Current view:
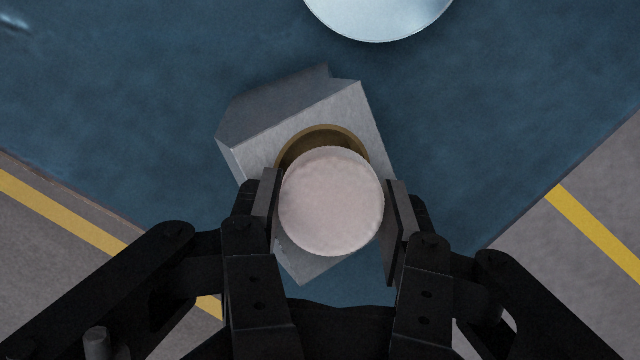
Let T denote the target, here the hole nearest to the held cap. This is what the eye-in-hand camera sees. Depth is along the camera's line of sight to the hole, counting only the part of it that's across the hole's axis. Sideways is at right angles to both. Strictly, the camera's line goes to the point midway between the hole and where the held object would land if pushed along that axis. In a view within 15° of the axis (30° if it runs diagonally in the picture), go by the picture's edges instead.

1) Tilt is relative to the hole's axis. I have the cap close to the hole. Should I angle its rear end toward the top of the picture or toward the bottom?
Top

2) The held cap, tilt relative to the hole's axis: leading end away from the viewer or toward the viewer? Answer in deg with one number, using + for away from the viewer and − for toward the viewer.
18

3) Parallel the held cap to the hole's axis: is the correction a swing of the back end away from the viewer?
yes

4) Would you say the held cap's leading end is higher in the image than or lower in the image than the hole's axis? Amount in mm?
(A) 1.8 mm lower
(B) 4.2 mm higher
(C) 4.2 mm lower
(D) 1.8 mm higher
C
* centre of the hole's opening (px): [323, 177]
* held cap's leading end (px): [329, 193]
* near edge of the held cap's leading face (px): [289, 166]
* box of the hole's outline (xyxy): [276, 128, 366, 224]
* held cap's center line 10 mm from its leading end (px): [330, 202]
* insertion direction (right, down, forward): [-0.39, -0.22, 0.89]
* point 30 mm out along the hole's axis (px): [357, 196]
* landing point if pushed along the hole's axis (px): [320, 188]
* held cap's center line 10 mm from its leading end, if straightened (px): [341, 200]
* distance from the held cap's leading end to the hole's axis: 4.4 mm
